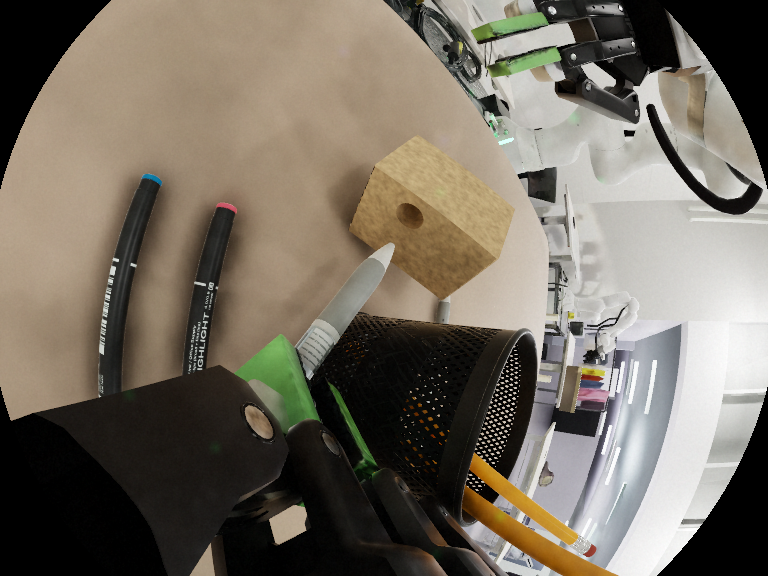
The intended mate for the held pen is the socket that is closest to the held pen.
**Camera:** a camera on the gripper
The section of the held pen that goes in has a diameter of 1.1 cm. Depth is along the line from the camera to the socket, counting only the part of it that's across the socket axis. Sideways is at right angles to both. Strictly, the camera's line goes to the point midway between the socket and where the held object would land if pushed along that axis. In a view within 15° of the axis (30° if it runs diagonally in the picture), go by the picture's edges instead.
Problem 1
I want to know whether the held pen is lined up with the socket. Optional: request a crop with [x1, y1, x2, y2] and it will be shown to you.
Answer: [300, 140, 470, 310]
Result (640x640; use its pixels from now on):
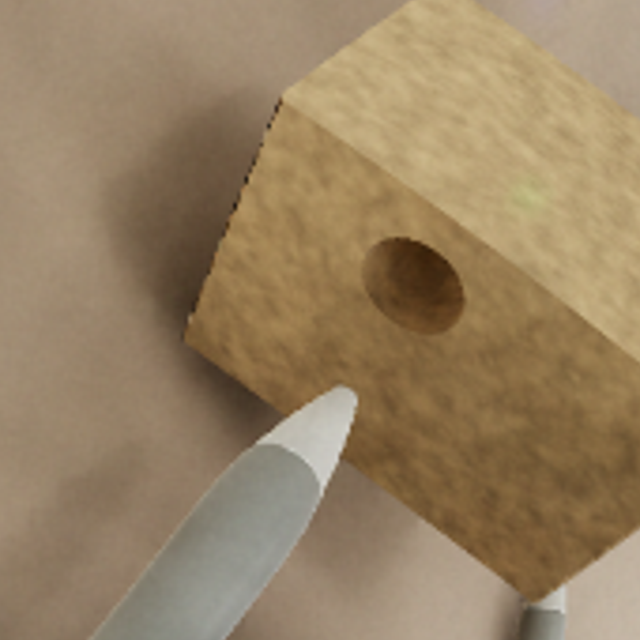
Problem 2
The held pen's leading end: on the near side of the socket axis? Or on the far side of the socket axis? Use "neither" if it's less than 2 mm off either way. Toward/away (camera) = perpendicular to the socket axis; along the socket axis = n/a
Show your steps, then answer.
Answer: Leading end at x=345, y=396, socket at x=412, y=287
Gap along the axis ≈ 14.3 mm
Pushed straight in, it lands at x=399, y=330
Its miss has a component of 41.8 px to the far side
Scale that way ≈ 5.59 px/mm
Offset = 41.8 / 5.59 = 7.5 mm
So: far side
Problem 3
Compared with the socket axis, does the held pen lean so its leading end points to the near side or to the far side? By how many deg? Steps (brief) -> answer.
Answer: Leading end at x=345, y=396
30 mm back along its center line: x=214, y=564
If it were straight, that would be at x=206, y=572
The difference has a component of 10.9 px to the near side
At about 4.41 px/mm, that's 10.9 / 4.41 = 2.5 mm
Its tail end leans asin(2.5 / 30) = 5° that way, so its leading end points to the far side
So: far side, 5 deg
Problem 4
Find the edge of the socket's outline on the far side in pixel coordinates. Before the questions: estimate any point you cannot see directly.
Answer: x=387, y=317
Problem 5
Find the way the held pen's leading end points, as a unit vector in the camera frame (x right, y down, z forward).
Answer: [0.46, -0.67, 0.59]
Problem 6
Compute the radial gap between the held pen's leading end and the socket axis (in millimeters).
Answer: 7.8 mm
